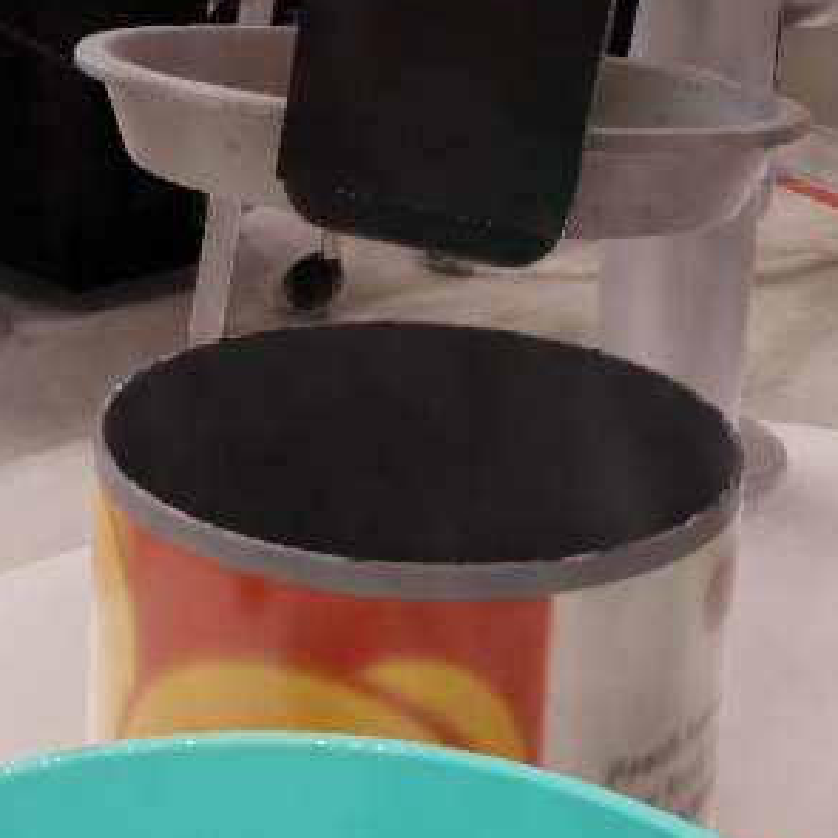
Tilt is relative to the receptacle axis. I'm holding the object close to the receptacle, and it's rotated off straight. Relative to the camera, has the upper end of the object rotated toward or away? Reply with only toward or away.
away

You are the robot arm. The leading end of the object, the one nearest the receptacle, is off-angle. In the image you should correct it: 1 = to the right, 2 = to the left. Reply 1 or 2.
1
